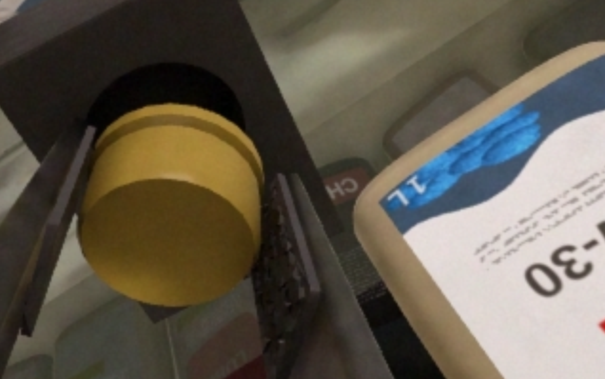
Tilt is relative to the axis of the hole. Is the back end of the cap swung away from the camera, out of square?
Yes
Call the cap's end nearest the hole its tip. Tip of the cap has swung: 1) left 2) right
2
